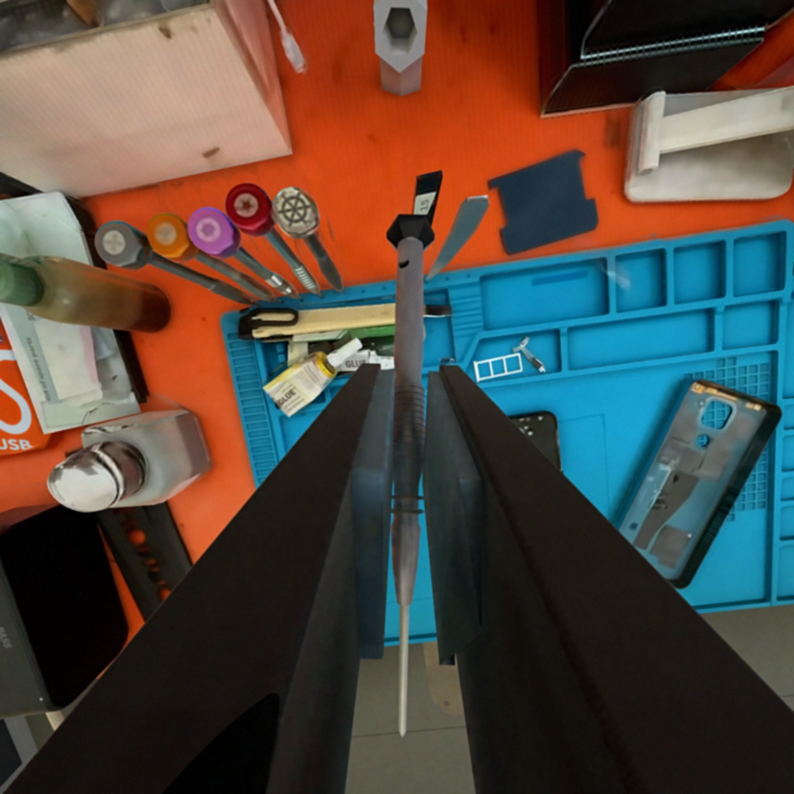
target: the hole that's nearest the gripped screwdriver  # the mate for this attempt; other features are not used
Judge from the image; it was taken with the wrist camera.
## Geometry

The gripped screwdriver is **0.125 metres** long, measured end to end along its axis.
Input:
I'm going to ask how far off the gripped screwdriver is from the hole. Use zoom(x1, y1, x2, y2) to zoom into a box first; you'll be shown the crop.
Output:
zoom(210, 0, 700, 490)
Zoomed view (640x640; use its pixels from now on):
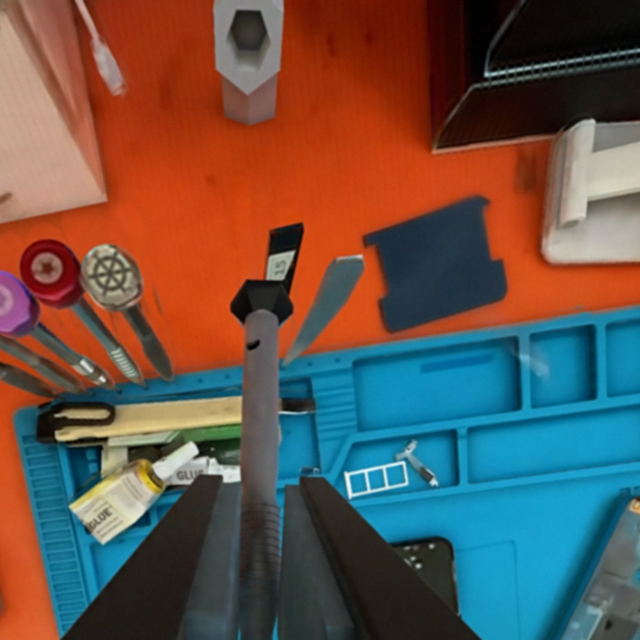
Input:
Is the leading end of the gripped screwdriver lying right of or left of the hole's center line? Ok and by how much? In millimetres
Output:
Right, 7 mm
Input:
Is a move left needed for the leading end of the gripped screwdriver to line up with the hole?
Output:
Yes
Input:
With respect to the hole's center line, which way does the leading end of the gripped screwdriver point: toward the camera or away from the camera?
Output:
Toward
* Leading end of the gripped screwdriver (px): [261, 301]
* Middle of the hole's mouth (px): [247, 42]
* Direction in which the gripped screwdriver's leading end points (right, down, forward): [0.03, -0.95, 0.32]
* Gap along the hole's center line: 145 mm
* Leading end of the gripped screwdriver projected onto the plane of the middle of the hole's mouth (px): [265, 42]
